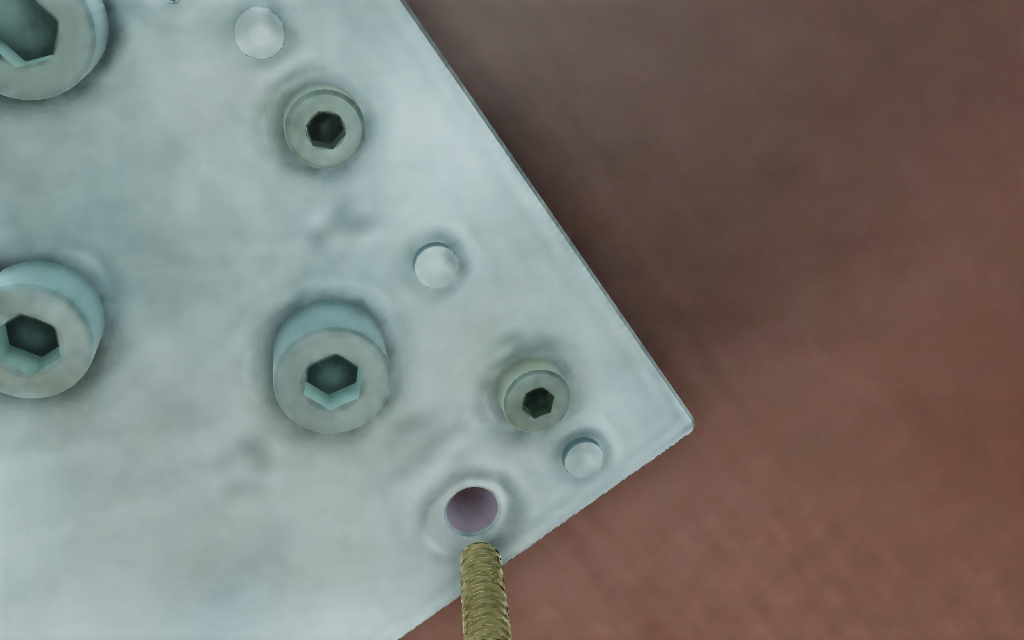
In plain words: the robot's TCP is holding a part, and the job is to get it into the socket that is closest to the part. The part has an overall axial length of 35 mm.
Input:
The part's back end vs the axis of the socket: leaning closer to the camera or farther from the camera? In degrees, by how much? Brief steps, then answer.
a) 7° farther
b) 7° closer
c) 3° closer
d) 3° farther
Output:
Leading end at (480, 555)
10 mm back along its center line: (484, 601)
If it were straight, that would be at (496, 607)
The difference has a component of 9.4 px closer to the camera
At about 7.57 px/mm, that's 9.4 / 7.57 = 1.2 mm
Its back end leans asin(1.2 / 10) = 7° that way, so its leading end points farther from the camera
Answer: b
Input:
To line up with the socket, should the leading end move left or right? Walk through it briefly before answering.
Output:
Leading end at (480, 555), socket at (472, 511)
Gap along the axis ≈ 9.2 mm
Pushed straight in, it lands at (467, 514)
Its miss has a component of 6.4 px left
Scale that way ≈ 8.08 px/mm
Offset = 6.4 / 8.08 = 0.8 mm
Answer: Right
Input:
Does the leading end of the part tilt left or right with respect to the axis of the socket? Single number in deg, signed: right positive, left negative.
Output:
6
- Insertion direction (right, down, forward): [-0.21, -0.36, 0.91]
